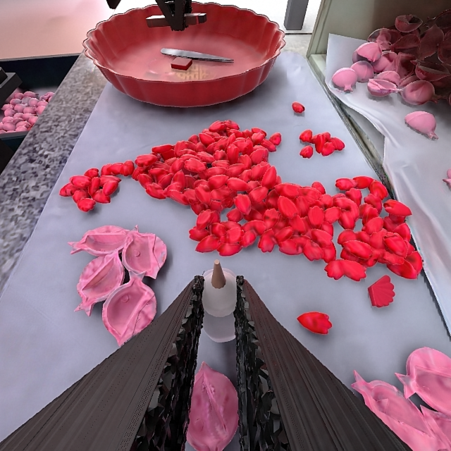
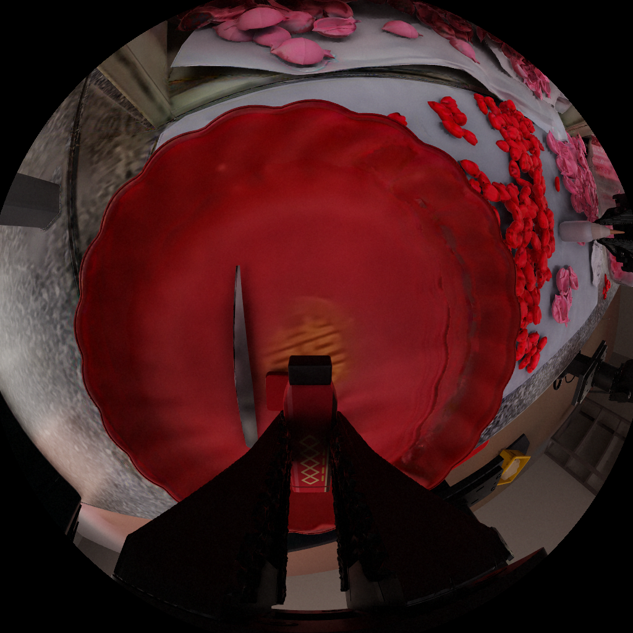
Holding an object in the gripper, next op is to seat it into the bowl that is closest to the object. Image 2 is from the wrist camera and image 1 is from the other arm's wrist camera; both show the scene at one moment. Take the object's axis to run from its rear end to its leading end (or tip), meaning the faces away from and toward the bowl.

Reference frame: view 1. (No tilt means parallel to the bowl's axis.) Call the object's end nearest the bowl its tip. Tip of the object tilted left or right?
Right
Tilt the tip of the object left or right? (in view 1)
Left
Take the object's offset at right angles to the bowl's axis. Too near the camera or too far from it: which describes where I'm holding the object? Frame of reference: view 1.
Too far from it.
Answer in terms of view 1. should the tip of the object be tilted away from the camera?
yes
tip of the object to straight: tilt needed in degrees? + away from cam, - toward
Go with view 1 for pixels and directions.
+8°
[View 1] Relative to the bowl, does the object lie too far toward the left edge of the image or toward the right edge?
It lies too far toward the left edge.
